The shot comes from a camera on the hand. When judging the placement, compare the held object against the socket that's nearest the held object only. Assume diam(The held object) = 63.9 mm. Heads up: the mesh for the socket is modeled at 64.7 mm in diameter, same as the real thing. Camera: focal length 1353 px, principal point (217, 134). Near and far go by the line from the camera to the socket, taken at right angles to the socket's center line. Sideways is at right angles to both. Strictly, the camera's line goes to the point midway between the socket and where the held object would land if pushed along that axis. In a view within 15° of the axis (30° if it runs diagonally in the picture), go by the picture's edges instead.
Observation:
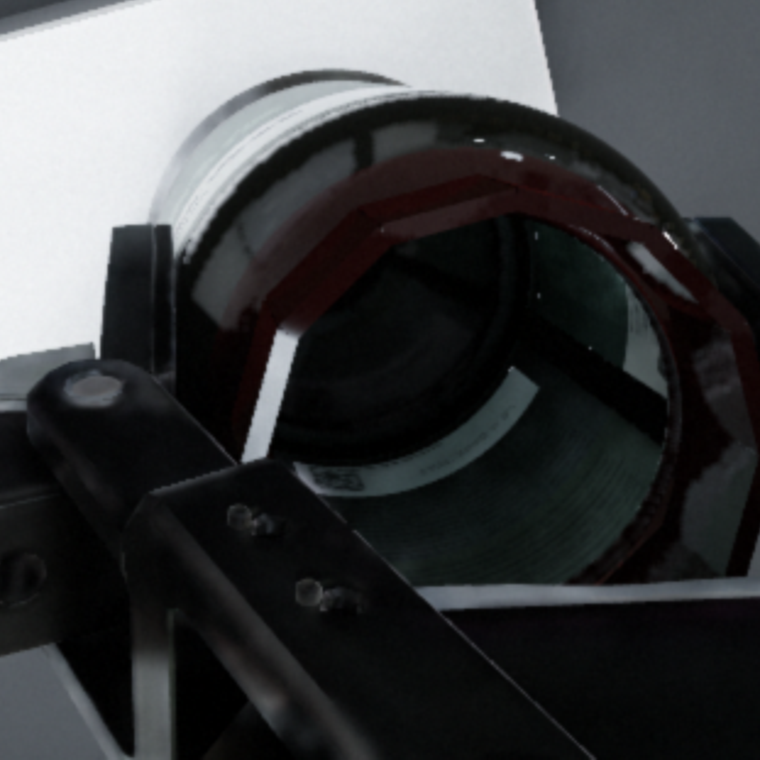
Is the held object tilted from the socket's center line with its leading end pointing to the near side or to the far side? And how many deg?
8° to the far side

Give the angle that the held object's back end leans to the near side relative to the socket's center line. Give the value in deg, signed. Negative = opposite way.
+8

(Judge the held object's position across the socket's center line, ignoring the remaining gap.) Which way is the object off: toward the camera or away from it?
Away from the camera, 1 mm.

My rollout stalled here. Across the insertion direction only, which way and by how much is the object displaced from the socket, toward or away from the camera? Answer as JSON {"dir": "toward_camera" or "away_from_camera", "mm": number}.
{"dir": "away_from_camera", "mm": 1}

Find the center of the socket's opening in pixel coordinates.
(327, 249)

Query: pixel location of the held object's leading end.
(335, 265)

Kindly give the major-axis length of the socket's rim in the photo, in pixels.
366

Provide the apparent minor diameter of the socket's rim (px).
345

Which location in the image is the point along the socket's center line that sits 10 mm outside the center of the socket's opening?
(336, 266)

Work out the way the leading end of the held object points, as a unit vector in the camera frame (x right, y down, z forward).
[-0.05, -0.06, 1.00]

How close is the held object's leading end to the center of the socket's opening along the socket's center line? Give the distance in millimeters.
7 mm

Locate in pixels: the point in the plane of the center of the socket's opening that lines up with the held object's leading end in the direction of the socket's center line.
(329, 253)

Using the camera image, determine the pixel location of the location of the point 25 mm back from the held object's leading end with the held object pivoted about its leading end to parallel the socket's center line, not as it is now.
(360, 315)

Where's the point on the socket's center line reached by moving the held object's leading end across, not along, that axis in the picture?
(333, 261)
